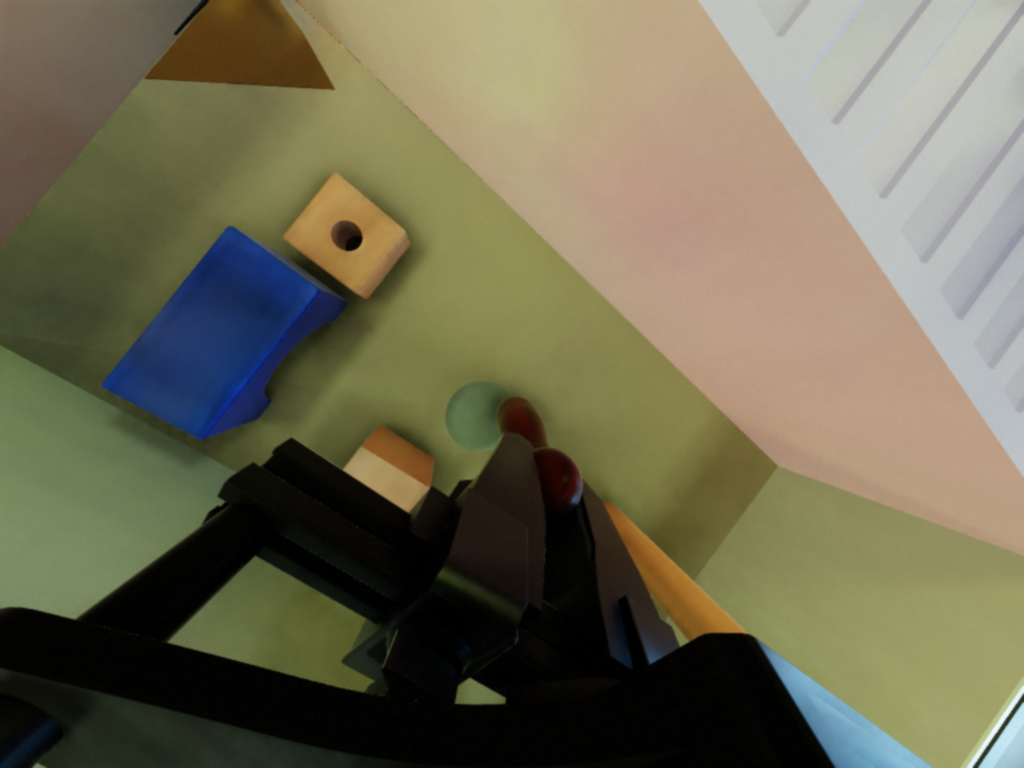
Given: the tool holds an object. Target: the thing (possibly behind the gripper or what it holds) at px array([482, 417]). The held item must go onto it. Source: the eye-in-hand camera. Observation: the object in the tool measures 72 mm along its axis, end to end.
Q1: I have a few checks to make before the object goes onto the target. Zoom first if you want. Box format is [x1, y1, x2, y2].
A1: [420, 310, 650, 540]
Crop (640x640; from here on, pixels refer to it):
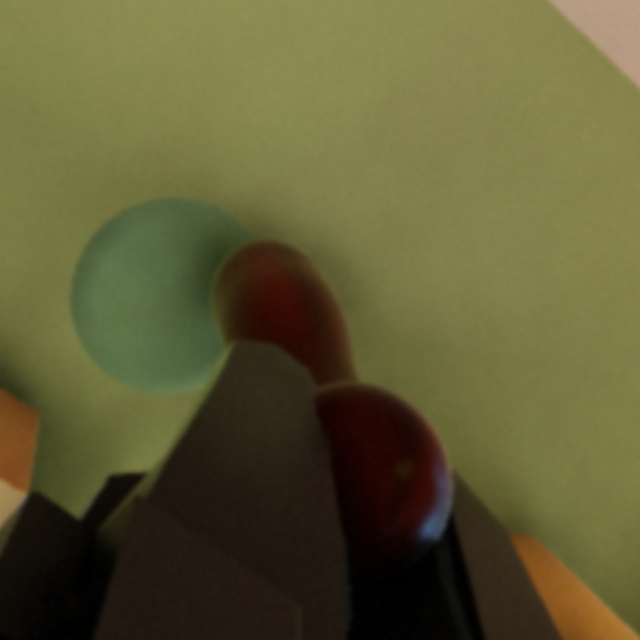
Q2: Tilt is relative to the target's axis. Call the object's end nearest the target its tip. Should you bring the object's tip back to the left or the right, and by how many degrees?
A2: The left, 4°
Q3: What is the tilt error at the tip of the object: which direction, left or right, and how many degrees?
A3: Right, 4°
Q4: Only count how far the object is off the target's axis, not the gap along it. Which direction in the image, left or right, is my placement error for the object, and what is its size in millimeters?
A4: Right, 15 mm
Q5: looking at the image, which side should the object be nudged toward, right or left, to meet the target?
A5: left
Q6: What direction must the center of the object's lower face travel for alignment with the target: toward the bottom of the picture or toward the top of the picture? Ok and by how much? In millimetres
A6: 2 mm down
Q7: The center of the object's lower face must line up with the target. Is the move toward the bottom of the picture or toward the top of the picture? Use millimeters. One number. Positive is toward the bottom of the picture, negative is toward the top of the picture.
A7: 2
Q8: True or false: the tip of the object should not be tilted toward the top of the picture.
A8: True
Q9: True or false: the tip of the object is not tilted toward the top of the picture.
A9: False
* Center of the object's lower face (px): [262, 286]
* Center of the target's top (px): [173, 297]
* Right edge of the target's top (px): [271, 293]
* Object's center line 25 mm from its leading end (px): [288, 339]
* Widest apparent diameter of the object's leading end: 102 px
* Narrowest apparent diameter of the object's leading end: 97 px
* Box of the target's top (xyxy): [70, 198, 270, 394]
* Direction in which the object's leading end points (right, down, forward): [-0.14, -0.20, 0.97]
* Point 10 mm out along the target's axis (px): [179, 312]
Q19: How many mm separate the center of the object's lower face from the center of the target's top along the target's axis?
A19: Hard to tell from nearly end-on: roughly 0 to 14 mm. A side view would help.
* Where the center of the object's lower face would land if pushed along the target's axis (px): [258, 282]
